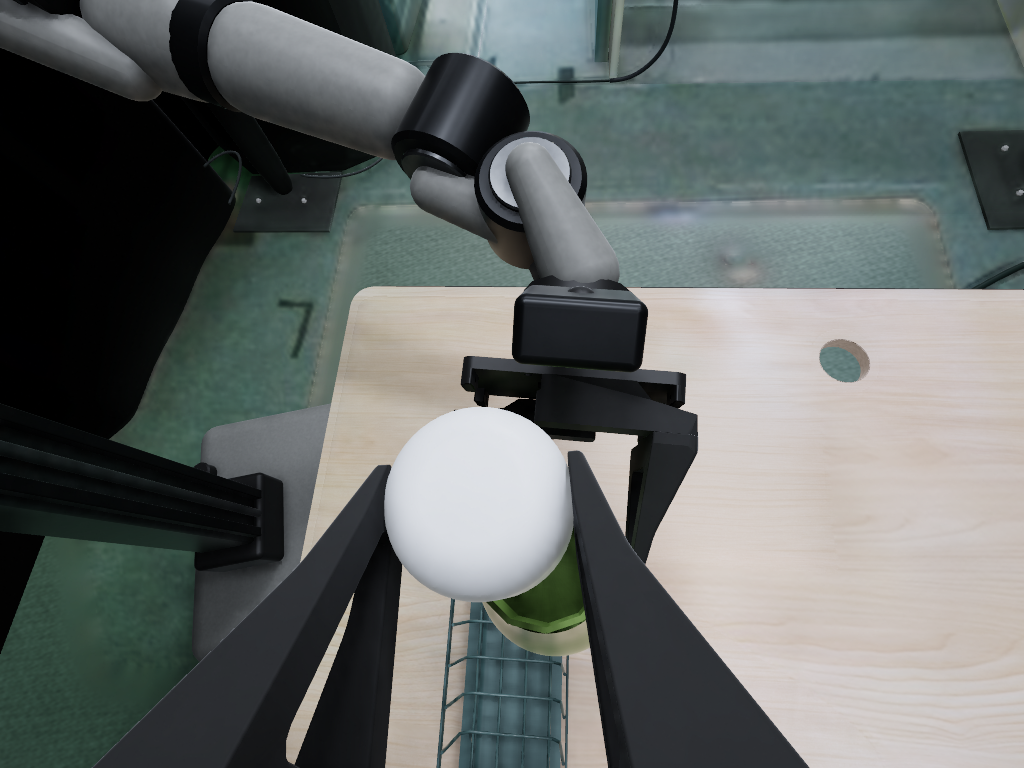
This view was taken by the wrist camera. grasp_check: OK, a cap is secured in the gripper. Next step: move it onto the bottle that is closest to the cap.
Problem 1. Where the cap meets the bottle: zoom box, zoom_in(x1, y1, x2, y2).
zoom_in(260, 340, 660, 740)
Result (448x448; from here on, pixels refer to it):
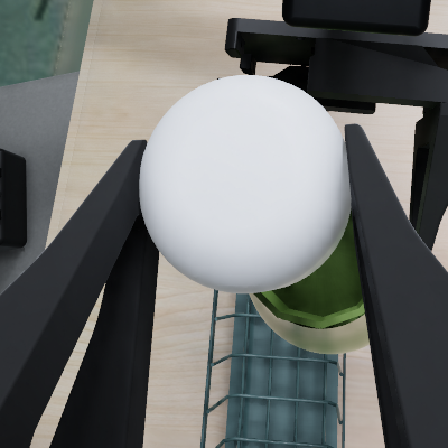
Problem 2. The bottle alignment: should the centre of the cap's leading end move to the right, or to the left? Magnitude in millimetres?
right, 12.7 mm
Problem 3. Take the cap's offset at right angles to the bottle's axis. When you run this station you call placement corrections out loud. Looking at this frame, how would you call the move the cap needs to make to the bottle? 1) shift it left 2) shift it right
2
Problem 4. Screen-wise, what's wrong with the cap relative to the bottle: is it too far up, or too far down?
It's too far up on the screen.
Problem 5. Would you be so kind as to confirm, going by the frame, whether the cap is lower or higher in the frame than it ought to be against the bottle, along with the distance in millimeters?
Higher, 10.6 mm
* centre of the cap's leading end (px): [258, 190]
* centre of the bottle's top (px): [315, 239]
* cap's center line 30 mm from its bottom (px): [237, 170]
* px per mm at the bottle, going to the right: 4.3
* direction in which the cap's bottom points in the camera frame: [0.09, 0.35, 0.93]
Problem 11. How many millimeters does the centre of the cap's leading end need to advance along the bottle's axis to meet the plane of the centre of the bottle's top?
Unclear when looking along the axis: probably 0 to 7 mm. A look from the side would settle it.
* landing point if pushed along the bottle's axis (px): [261, 193]
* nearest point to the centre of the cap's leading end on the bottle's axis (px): [314, 238]
